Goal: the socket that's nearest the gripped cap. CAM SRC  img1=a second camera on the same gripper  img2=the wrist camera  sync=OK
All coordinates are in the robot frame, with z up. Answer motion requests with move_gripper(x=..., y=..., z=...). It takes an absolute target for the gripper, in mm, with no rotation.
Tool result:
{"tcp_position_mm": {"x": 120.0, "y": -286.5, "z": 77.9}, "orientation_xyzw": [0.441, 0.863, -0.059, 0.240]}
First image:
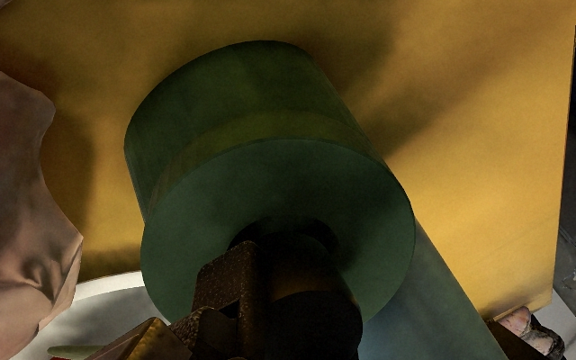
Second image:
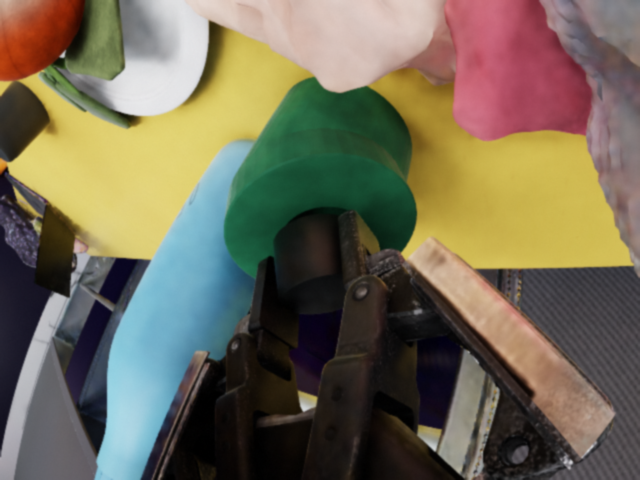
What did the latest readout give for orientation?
[0.441, 0.863, -0.059, 0.240]
